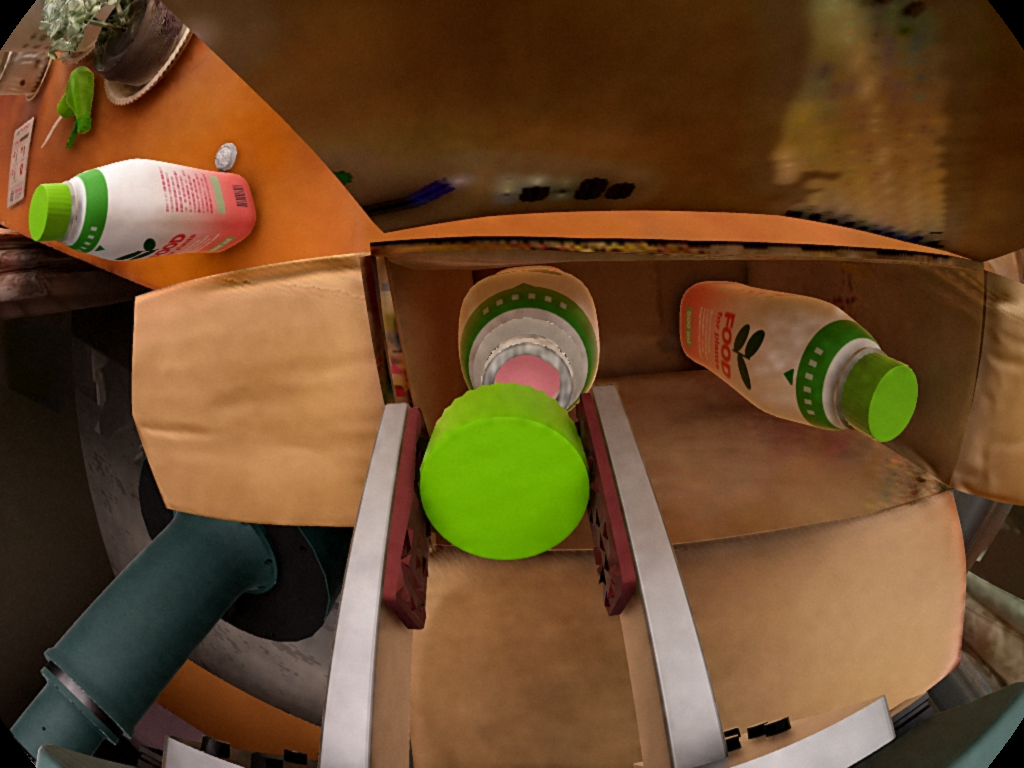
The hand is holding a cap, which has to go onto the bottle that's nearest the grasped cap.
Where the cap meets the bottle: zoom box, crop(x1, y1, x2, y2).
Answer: crop(390, 350, 660, 620)
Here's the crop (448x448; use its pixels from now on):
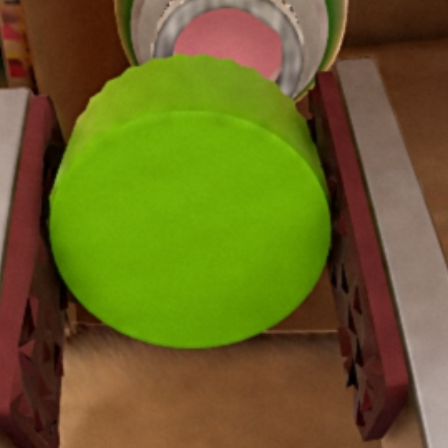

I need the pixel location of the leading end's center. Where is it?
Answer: [191, 174]

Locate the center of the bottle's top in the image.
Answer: [227, 62]

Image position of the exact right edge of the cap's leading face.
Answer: [315, 182]

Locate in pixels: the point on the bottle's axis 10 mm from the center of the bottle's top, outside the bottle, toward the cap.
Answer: [226, 82]

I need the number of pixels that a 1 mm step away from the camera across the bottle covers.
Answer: 5.7

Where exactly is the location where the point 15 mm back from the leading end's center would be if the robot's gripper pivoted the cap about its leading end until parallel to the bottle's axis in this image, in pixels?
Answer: [182, 237]

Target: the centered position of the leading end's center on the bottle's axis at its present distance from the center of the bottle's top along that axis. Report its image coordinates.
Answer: [223, 144]

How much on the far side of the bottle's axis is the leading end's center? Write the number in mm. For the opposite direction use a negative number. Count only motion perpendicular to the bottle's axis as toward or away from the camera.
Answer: +5

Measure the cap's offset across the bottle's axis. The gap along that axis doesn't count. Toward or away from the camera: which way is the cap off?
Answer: Away from the camera

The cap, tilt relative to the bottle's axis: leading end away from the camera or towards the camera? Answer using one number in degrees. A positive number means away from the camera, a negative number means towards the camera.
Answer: +1

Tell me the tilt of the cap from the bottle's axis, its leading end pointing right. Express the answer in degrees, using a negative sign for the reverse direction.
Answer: -3
